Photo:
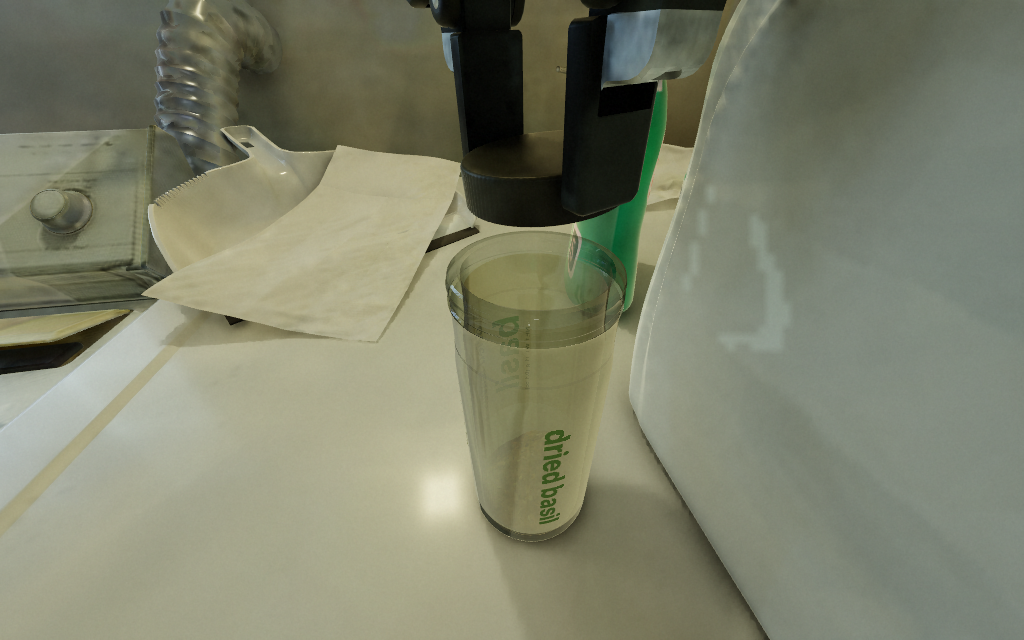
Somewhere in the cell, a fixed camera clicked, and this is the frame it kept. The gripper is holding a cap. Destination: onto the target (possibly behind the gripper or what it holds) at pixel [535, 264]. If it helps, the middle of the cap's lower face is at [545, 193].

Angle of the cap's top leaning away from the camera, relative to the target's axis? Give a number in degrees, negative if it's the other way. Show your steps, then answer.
If it were straight, the cap would be seen about 73° from end-on
It's seen about 70° from end-on
Its top leans 73 - 70 = 3° toward the camera, so its bottom points away from the camera
So: -3
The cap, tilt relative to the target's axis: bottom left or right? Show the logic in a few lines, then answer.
Bottom at [545, 193]
10 mm back along its center line: [544, 160]
If it were straight, that would be at [547, 159]
The difference has a component of 3.0 px left
At about 3.3 px/mm, that's 3.0 / 3.3 = 0.9 mm
Its top leans asin(0.9 / 10) = 5° that way, so its bottom points right
So: right
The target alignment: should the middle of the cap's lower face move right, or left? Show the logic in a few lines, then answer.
Bottom at [545, 193], target at [535, 264]
Gap along the axis ≈ 6.8 mm
Pushed straight on, it lands at [545, 213]
Its miss has a component of 8.0 px right
Scale that way ≈ 3.42 px/mm
Offset = 8.0 / 3.42 = 2.3 mm
So: left
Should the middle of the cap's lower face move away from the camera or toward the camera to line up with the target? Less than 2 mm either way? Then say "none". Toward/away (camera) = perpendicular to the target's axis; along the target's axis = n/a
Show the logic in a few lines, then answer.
Bottom at [545, 193], target at [535, 264]
Gap along the axis ≈ 6.8 mm
Pushed straight on, it lands at [545, 213]
Its miss has a component of 50.2 px away from the camera
Scale that way ≈ 1.4 px/mm
Offset = 50.2 / 1.4 = 35.9 mm
So: toward
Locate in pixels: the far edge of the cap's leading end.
[545, 168]
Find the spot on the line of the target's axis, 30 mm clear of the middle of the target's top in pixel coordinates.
[538, 132]
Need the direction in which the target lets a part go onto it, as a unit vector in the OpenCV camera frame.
[0.02, 0.80, 0.60]
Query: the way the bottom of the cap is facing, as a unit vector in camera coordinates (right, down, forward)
[0.11, 0.77, 0.62]
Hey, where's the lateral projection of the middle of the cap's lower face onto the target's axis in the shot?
[535, 239]
